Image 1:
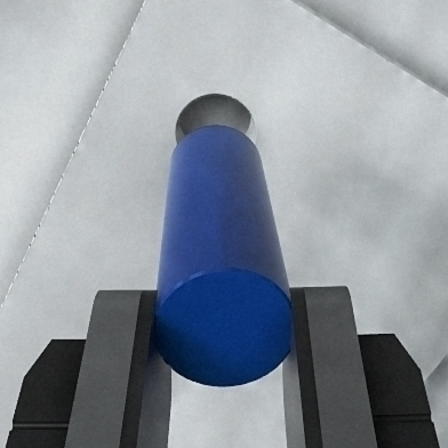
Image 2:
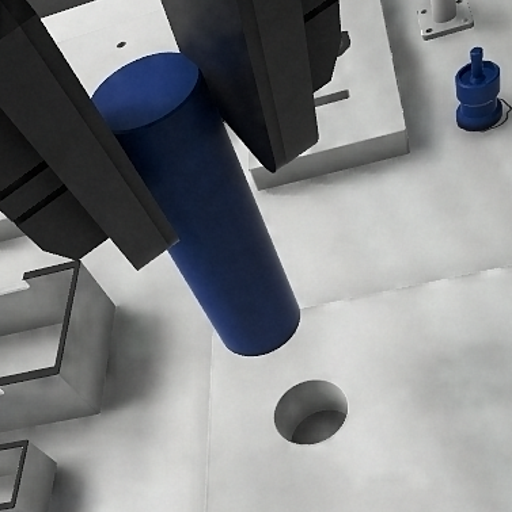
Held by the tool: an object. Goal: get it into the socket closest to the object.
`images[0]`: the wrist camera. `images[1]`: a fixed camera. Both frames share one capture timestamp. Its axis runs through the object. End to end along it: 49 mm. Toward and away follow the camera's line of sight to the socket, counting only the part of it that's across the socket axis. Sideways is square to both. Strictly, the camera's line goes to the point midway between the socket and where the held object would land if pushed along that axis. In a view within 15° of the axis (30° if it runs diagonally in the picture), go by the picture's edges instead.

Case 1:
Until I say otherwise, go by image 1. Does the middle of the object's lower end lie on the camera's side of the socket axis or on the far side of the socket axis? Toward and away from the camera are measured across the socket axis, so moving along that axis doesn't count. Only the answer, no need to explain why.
camera's side
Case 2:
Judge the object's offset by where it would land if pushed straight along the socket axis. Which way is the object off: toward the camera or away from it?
Toward the camera, 3.2 mm.
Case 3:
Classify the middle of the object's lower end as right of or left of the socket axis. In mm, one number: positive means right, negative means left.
-0.4
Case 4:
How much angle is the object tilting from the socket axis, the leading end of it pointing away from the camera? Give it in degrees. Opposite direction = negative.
-1
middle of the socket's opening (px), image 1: (215, 133)
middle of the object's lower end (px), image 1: (216, 169)
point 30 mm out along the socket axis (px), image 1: (219, 187)
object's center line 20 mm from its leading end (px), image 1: (218, 218)
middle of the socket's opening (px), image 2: (310, 411)
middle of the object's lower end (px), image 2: (260, 323)
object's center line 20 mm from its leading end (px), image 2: (223, 249)
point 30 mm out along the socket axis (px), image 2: (270, 329)
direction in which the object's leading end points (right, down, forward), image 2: [0.26, 0.49, 0.83]
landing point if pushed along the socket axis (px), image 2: (300, 403)
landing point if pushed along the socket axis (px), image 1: (212, 118)
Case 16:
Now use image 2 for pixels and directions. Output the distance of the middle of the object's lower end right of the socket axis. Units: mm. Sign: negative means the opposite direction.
-1.1
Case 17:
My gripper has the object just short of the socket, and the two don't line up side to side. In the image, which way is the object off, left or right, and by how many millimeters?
Left, 1.1 mm
